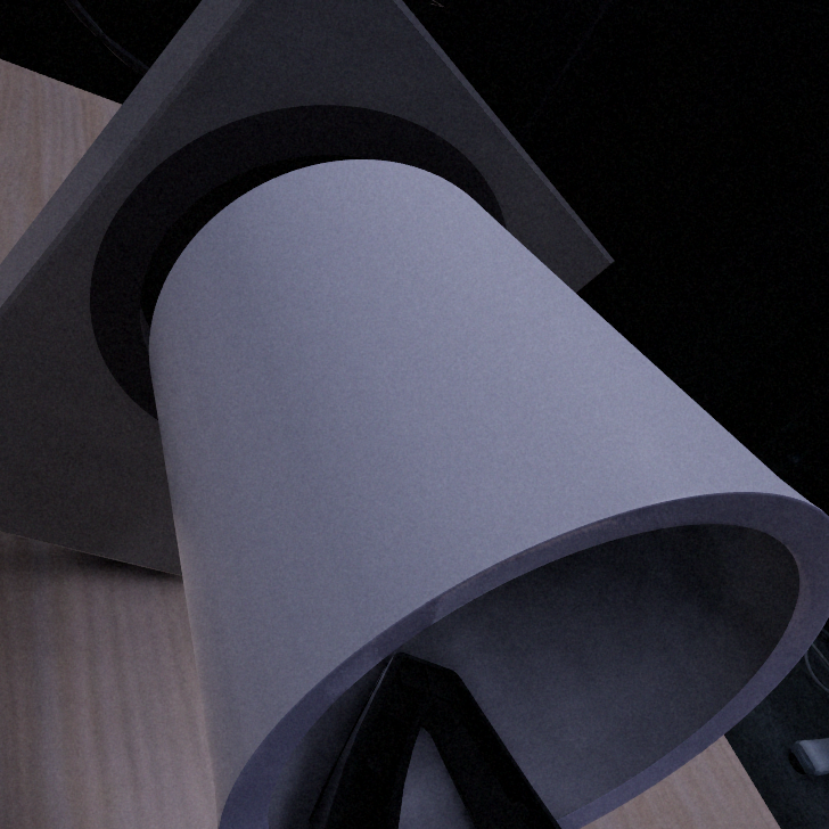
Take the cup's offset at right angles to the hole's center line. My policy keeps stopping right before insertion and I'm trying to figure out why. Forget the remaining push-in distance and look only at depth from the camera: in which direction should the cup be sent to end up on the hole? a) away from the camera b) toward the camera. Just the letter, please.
a

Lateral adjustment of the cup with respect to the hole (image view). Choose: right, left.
Left

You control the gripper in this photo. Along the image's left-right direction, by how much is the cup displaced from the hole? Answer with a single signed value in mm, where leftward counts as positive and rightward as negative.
-4.2 mm

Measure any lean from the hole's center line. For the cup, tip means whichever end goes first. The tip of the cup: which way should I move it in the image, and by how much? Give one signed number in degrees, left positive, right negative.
-5°

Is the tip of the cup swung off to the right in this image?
No.

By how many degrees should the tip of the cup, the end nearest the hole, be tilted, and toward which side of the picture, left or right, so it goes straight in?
5° to the right

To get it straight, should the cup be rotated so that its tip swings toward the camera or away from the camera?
Toward the camera
